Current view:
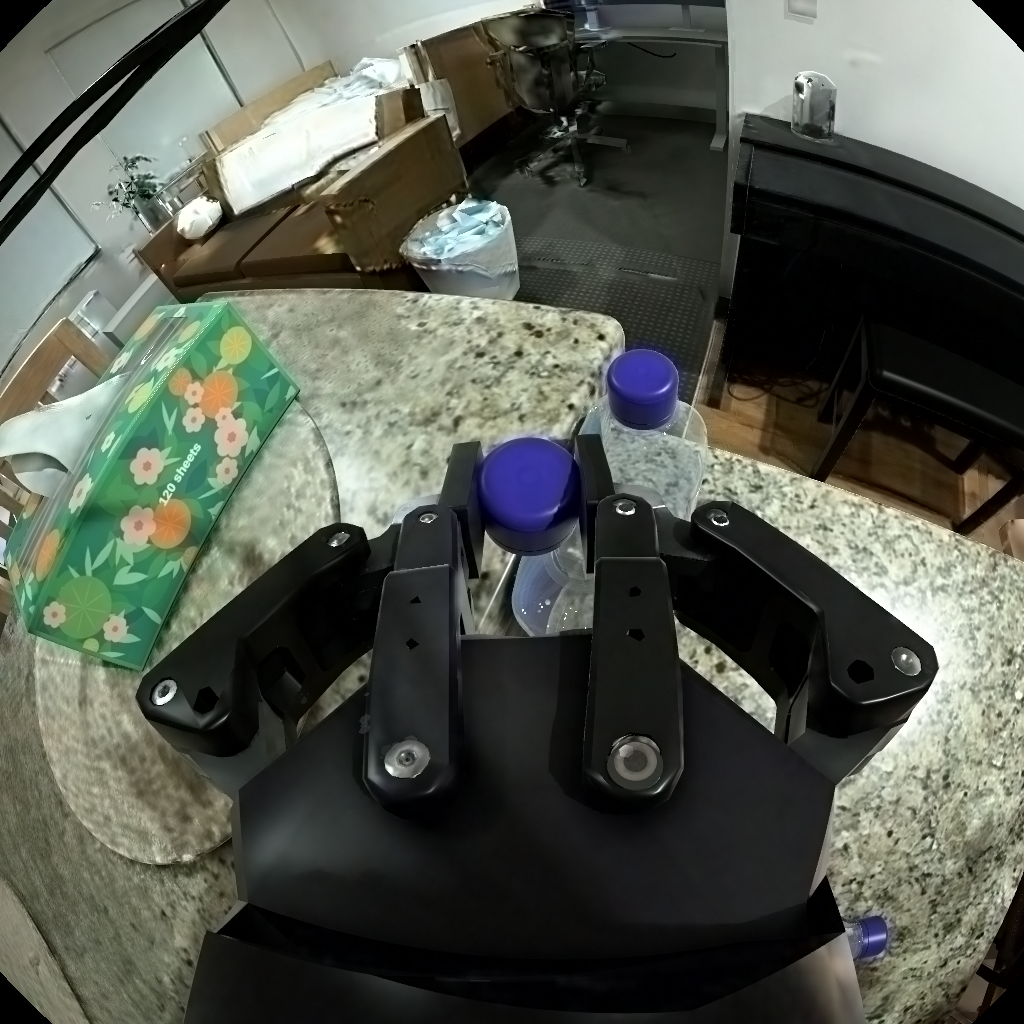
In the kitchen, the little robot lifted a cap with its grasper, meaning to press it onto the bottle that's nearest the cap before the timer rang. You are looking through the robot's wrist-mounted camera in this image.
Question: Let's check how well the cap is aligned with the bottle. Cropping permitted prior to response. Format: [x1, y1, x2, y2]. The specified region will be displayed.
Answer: [420, 420, 660, 660]
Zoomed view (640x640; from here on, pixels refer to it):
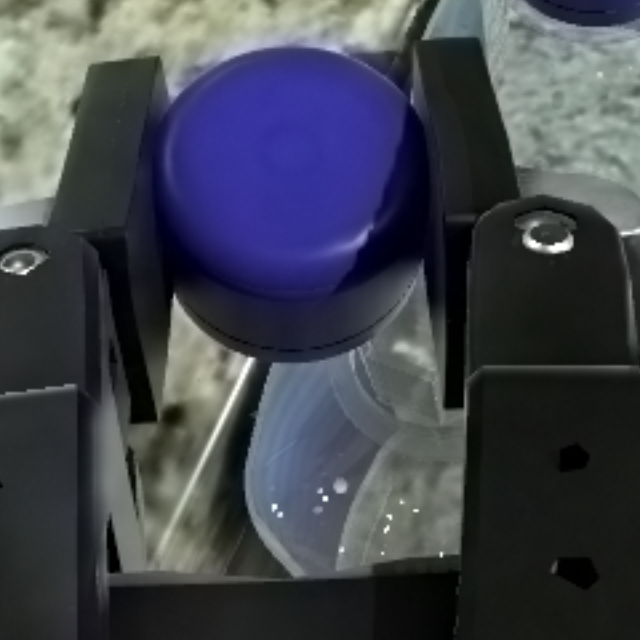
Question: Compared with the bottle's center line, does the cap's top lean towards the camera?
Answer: Yes
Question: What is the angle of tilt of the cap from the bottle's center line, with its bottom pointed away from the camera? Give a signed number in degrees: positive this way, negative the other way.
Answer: +2
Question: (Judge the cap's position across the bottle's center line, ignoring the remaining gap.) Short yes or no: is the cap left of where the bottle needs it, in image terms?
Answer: Yes
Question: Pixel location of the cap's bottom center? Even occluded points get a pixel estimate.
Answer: (292, 243)
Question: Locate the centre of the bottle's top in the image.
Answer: (434, 291)
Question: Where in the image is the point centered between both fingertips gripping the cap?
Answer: (290, 136)
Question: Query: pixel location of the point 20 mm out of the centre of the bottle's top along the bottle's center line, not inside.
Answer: (419, 218)
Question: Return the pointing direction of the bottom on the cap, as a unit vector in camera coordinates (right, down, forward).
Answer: [0.04, 0.45, 0.89]
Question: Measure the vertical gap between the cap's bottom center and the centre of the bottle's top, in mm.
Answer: 17.7
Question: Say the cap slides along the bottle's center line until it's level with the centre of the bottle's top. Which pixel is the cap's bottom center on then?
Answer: (318, 305)
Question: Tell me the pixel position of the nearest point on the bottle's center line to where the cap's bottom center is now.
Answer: (421, 227)
